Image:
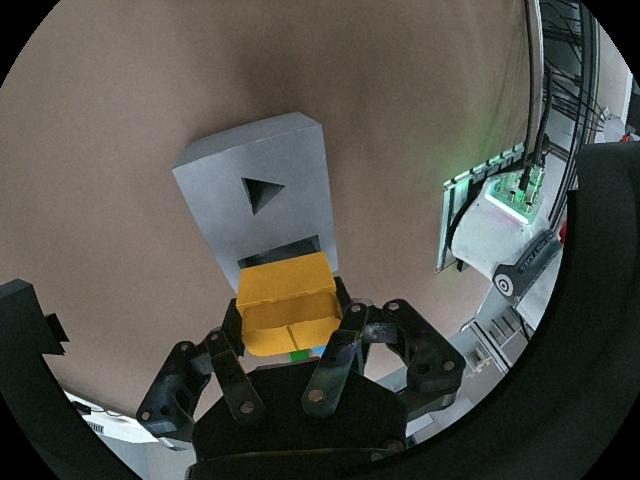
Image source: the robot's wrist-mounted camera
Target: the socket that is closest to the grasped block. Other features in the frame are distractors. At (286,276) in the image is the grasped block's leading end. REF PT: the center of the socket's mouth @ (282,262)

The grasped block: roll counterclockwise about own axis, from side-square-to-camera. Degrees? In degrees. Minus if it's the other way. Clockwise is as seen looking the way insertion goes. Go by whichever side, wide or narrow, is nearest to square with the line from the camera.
10

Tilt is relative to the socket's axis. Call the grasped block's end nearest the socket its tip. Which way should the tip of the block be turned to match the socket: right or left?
Left

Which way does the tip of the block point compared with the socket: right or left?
Right

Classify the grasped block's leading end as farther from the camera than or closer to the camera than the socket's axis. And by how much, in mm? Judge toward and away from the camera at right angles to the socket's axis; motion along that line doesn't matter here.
0.5 mm closer

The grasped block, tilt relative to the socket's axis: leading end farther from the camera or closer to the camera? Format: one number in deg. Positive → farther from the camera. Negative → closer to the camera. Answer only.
9

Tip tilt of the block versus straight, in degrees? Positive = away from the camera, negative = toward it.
+9°
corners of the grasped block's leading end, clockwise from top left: (240,268), (324,250), (330,282), (254,298)
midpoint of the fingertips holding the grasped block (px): (290,296)
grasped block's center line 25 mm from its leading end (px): (289,300)
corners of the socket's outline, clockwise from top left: (236,260), (318,234), (323,264), (250,288)
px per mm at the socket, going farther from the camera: 0.9
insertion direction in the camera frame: [-0.33, -0.60, 0.73]
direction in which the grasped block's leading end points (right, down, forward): [-0.16, -0.52, 0.84]
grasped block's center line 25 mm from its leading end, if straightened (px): (295,302)
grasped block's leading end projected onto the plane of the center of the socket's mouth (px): (282,262)
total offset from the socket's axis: 0.5 mm
